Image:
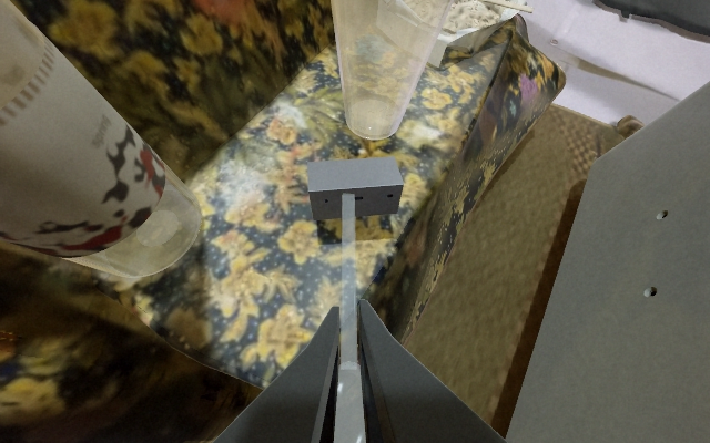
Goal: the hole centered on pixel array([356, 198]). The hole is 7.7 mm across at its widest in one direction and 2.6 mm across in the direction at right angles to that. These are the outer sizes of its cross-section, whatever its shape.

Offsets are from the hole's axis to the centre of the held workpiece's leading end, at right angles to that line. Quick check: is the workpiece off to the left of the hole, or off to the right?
It's off to the left.
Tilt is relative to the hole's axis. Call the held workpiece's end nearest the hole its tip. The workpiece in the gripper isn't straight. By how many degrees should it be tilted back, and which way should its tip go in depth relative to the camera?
9°, tip away from the camera
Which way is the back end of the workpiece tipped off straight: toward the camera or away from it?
The back end is tipped away from the camera.
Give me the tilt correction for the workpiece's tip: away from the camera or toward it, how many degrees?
Away from the camera, 9°
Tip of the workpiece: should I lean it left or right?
Left.
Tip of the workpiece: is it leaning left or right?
Right.
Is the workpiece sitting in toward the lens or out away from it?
in
